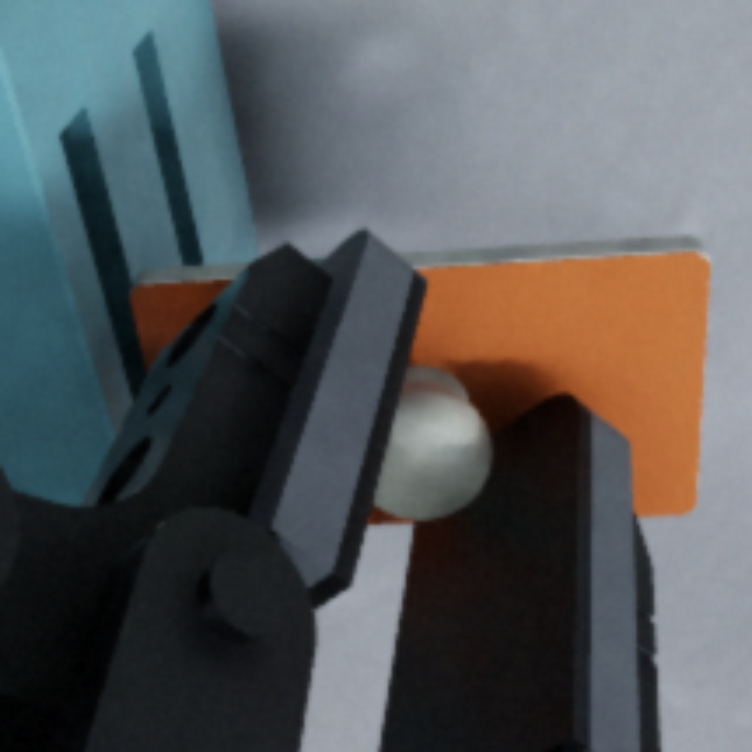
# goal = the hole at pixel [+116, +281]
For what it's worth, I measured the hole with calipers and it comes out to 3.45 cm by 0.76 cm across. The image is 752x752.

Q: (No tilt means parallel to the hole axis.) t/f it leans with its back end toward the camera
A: false
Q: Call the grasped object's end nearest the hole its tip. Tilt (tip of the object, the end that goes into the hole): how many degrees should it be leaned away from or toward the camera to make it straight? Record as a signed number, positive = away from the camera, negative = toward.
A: 3.7°
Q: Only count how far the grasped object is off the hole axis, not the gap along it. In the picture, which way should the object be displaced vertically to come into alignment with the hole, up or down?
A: Up
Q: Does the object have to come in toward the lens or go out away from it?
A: in
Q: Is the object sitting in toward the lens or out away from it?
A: out
